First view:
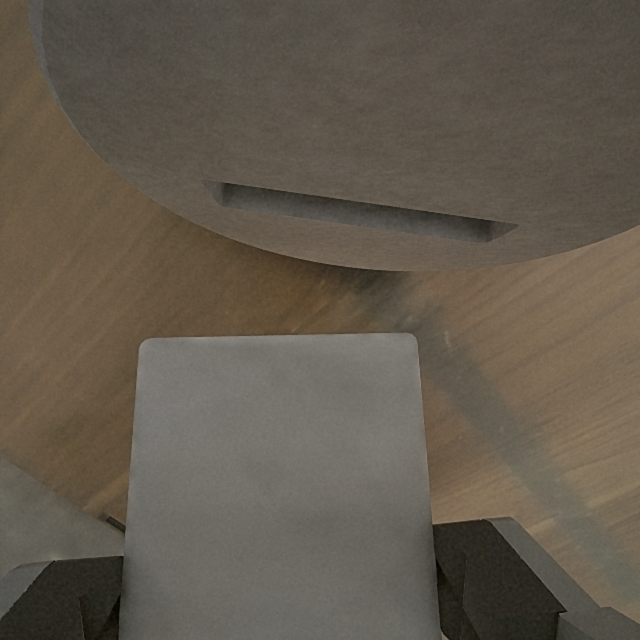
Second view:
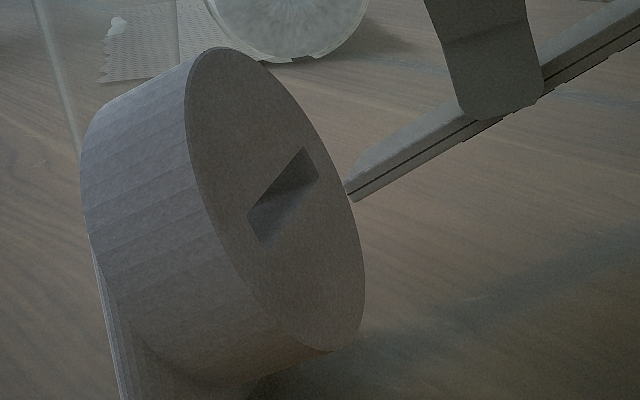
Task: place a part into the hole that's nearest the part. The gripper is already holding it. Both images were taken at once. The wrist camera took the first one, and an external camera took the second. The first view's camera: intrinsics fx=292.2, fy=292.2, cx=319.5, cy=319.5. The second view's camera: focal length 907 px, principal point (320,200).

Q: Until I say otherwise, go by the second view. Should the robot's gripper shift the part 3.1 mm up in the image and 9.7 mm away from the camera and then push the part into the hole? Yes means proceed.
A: No. Tilt the part's back end 6 deg down in the image and 7 deg toward the camera, pivoting on its leading end. Roll it 6 deg counterclockwise, as seen from its back end. Then make that move, and slide it straight in.
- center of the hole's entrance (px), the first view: (356,214)
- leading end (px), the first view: (287,332)
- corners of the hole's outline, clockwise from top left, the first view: (198,178), (522,224), (485,243), (219,206)
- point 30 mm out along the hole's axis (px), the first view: (335,367)
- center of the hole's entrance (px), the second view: (286,194)
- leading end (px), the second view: (356,176)
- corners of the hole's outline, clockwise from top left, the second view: (303,145), (320,176), (266,253), (245,215)
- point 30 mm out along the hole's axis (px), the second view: (379,153)
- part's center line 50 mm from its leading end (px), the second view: (526,78)
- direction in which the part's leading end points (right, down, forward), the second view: [-0.84, 0.48, 0.26]
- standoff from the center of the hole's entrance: 24.7 mm
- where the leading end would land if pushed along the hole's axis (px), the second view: (278,210)
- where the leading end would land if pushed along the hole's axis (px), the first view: (305,209)
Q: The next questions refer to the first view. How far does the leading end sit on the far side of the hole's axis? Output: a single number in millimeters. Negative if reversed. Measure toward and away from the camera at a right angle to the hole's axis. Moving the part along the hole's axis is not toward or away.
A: 1.0
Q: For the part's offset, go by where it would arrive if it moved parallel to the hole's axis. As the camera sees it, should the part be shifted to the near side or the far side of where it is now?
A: the near side
